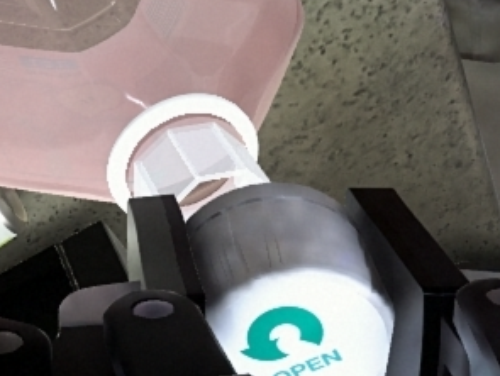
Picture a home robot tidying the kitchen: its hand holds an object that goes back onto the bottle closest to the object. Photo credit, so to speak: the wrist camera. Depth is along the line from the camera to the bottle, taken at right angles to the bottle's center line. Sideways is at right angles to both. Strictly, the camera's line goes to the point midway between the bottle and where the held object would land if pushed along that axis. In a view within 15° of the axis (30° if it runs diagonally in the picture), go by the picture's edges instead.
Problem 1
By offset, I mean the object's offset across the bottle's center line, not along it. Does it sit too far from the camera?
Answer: No.

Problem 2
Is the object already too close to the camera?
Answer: Yes

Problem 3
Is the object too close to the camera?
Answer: Yes.

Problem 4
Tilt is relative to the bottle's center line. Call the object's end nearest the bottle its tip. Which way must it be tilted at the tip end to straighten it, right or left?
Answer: left

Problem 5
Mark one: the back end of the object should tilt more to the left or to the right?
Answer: right

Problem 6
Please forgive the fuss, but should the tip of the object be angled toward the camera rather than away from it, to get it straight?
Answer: Yes

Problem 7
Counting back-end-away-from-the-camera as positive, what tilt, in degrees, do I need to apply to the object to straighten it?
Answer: 9 degrees

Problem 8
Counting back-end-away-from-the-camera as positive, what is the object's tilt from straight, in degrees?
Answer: -9 degrees
